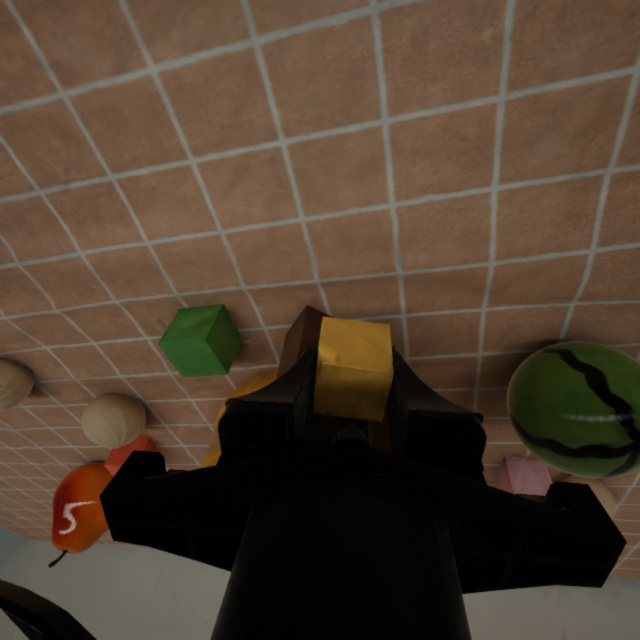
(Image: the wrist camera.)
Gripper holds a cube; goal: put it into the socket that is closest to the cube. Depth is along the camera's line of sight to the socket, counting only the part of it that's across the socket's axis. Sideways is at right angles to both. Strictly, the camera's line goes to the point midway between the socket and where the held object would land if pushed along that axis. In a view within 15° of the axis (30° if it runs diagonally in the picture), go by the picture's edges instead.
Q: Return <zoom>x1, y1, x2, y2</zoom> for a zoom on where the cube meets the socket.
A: <zoom>270, 340, 460, 530</zoom>
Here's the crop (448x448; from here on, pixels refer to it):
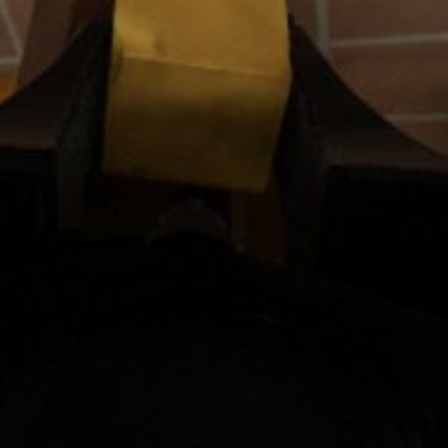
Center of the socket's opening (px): (163, 140)
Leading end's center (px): (185, 121)
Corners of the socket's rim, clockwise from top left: (102, 49), (230, 104), (230, 240), (84, 184)
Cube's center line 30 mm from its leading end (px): (201, 22)
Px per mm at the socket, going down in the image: 4.4
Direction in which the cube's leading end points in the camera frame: [-0.07, 0.79, 0.61]
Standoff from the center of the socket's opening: 9 mm
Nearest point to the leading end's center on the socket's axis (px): (185, 120)
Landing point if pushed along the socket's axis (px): (163, 141)
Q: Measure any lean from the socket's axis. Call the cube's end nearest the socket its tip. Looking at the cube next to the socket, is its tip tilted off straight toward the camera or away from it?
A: Its tip is tilted off away from the camera.
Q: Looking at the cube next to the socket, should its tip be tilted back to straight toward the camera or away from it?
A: Its tip should be tilted back toward the camera.
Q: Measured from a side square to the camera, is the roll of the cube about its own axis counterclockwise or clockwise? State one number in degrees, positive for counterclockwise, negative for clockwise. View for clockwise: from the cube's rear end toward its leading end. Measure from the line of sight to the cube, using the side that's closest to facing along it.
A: +6
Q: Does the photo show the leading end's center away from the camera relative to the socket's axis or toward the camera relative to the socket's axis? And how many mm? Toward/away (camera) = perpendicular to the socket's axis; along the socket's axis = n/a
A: 0 mm
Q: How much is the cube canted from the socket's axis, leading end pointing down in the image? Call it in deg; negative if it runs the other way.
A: +24
